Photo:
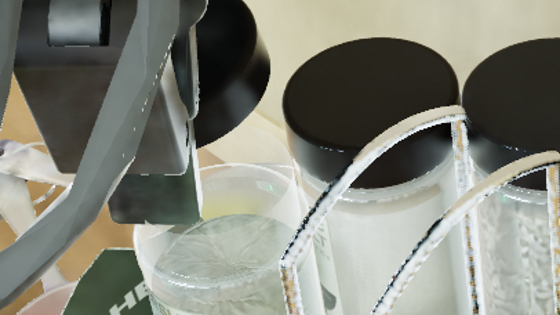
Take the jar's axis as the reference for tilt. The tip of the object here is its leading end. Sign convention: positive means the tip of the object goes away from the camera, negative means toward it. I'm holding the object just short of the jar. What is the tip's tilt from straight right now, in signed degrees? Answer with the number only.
5
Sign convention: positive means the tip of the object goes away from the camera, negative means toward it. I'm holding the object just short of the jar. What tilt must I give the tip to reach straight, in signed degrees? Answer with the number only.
-5
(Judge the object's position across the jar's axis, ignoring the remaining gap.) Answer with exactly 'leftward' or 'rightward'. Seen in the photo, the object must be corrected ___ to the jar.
rightward
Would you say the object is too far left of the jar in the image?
Yes
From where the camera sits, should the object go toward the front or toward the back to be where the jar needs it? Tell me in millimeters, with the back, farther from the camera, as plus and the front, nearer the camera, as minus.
-13.2 mm
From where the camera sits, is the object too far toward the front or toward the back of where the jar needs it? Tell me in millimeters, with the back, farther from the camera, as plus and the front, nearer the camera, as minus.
+13.2 mm
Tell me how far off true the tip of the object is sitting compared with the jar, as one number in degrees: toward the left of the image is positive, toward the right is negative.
-8°
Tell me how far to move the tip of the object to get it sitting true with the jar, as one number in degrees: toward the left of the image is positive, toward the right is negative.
8°
